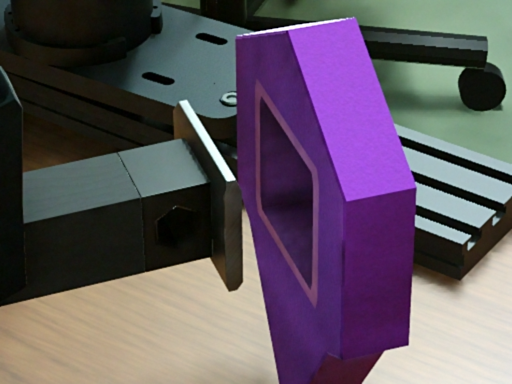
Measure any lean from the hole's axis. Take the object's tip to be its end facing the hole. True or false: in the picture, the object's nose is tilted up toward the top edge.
True

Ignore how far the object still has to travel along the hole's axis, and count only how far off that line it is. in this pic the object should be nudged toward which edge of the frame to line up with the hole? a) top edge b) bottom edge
b

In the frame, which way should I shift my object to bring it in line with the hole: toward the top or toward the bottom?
bottom

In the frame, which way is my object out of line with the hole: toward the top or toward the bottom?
top
